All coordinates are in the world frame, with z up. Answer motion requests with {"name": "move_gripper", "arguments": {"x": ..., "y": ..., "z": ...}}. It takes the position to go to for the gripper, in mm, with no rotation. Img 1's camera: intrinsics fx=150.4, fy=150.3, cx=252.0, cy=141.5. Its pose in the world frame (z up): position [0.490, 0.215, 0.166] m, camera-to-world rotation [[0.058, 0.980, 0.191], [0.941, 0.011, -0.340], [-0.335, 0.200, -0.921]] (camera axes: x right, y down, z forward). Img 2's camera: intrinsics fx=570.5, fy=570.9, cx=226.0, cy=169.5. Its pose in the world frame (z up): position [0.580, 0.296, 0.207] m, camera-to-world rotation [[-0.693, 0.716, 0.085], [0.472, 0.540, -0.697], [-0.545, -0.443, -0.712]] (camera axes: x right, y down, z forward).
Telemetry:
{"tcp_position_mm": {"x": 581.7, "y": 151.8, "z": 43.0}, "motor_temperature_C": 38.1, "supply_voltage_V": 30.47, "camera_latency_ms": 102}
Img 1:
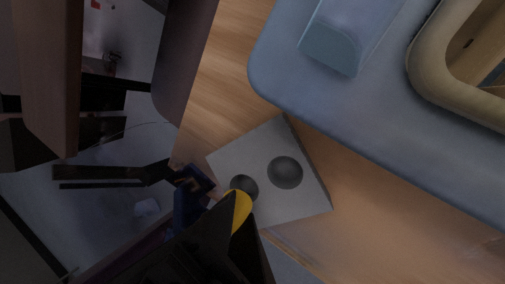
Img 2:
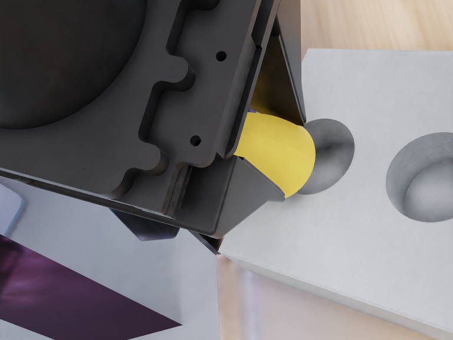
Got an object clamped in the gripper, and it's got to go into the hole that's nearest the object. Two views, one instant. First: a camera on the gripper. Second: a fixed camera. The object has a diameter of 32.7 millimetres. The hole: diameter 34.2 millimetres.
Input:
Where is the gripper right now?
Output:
{"x": 581.7, "y": 151.8, "z": 43.0}
